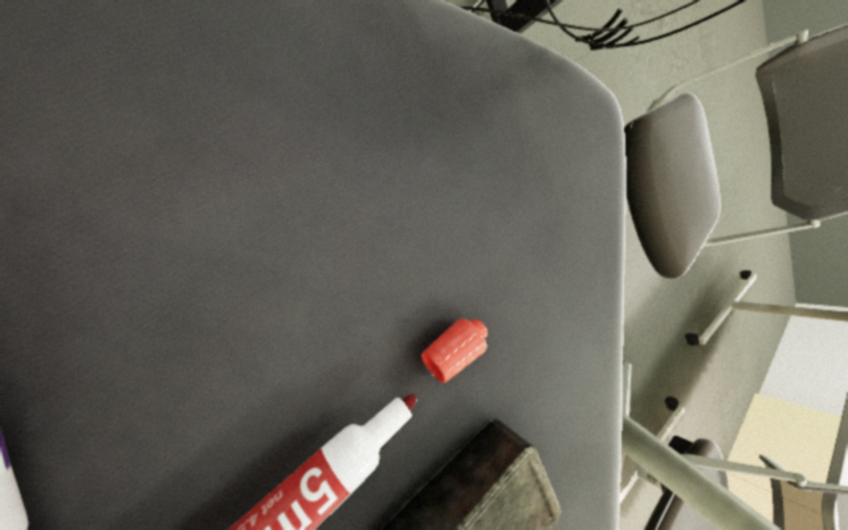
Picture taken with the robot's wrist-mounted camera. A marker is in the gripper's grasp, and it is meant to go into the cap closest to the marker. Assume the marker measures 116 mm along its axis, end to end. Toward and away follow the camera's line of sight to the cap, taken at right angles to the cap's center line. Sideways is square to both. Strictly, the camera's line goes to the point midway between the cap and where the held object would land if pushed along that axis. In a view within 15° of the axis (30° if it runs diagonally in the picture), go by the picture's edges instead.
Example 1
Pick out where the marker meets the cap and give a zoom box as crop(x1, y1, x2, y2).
crop(310, 290, 490, 470)
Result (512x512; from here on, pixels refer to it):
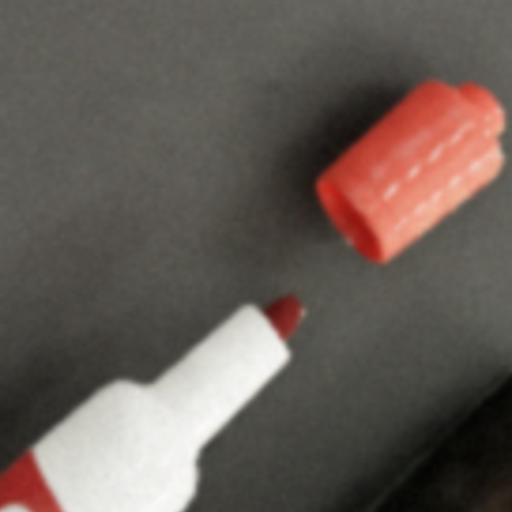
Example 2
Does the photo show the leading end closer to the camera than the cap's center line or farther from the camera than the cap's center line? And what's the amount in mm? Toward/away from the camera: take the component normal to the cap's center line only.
6.5 mm closer
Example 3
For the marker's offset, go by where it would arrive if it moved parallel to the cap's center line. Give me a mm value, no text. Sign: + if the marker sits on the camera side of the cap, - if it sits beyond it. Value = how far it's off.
6.5
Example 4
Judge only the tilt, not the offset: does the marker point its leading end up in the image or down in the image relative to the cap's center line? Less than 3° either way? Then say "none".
none
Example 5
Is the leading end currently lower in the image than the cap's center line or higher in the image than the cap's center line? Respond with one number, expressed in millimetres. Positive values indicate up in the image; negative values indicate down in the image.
-3.8
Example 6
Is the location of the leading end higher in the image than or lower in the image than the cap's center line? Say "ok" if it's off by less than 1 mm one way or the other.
lower
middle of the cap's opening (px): x=349, y=221
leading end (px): x=298, y=302
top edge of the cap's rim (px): x=320, y=184
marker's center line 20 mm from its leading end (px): x=178, y=414
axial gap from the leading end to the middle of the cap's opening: 14.4 mm
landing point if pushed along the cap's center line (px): x=375, y=234
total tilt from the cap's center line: 3.1°
